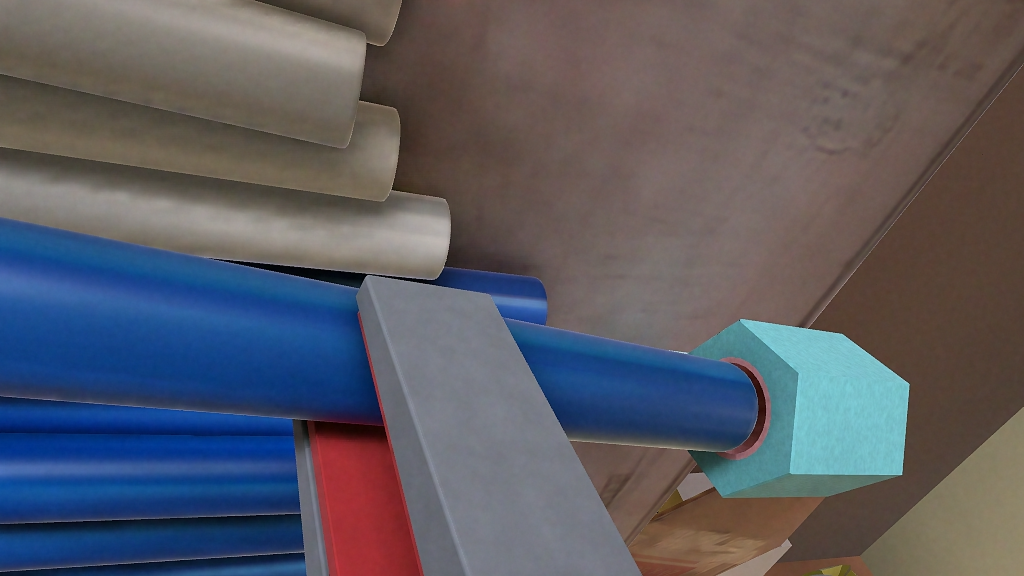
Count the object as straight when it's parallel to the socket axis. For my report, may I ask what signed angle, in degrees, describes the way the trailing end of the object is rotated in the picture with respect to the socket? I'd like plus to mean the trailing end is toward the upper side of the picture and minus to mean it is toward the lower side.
+3°

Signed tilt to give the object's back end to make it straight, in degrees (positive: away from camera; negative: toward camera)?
+8°

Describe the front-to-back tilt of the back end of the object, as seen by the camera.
Leaning toward the camera

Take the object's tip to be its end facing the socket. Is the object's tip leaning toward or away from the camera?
It's leaning away from the camera.

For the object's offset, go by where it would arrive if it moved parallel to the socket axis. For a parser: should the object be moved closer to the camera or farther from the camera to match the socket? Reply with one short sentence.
It should be moved farther from the camera.

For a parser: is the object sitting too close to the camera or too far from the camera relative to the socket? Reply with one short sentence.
It is too close to the camera.
